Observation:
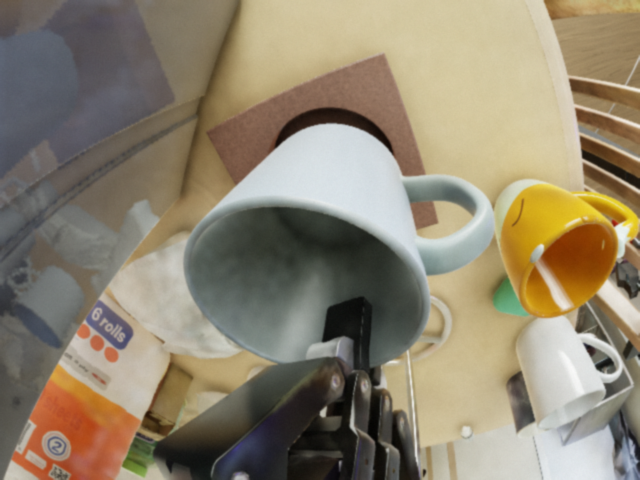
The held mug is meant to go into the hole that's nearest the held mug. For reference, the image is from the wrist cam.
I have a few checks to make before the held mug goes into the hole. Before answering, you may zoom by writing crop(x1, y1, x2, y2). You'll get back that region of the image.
crop(210, 70, 510, 370)
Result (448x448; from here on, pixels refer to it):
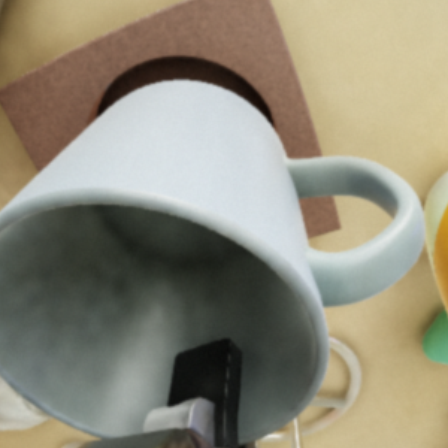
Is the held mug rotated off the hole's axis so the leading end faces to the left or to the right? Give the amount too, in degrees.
4° right
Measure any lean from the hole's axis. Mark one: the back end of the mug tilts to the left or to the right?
left
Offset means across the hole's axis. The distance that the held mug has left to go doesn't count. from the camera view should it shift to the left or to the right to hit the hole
to the left
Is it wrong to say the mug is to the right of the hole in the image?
No
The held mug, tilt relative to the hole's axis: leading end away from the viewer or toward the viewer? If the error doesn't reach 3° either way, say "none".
toward
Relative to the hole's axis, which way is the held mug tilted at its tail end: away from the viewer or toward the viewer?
away
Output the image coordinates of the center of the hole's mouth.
[180, 154]
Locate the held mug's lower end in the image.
[186, 178]
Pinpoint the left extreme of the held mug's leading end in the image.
[88, 158]
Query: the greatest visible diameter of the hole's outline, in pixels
196
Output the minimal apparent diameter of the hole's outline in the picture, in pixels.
181
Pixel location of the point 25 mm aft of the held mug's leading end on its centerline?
[175, 213]
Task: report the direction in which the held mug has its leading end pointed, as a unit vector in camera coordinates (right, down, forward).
[0.18, -0.61, 0.77]
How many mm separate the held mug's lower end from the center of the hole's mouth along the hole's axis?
25 mm
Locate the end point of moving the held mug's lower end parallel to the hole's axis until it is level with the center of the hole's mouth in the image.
[189, 154]
